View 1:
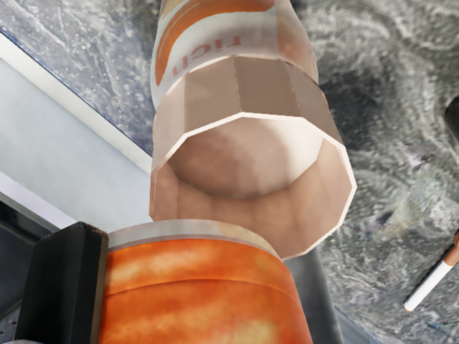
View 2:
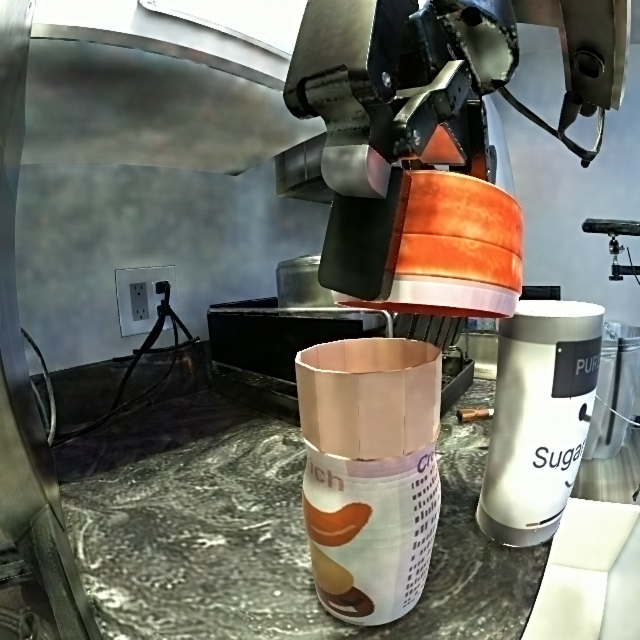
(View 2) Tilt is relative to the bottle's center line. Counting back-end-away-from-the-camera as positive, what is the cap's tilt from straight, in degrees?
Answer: 8.7 degrees

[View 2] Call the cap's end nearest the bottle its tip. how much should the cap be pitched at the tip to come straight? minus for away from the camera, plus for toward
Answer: -8.7°

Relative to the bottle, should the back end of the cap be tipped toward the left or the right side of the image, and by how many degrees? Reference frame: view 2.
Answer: Toward the left side, 6.9 degrees

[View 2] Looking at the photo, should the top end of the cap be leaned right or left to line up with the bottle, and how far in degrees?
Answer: Left, 6.9°

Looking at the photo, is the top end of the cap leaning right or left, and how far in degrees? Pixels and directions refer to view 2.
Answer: Right, 6.9°

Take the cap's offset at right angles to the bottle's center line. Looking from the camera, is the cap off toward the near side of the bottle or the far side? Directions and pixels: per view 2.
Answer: Near side

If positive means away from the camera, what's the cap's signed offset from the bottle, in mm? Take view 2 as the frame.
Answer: -19 mm

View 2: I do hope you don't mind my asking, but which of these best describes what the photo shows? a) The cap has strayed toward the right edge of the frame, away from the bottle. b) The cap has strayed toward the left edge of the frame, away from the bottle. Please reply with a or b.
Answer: a

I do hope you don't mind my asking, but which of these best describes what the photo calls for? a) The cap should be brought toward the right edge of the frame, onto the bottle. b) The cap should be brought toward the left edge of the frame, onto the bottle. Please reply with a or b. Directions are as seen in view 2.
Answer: b
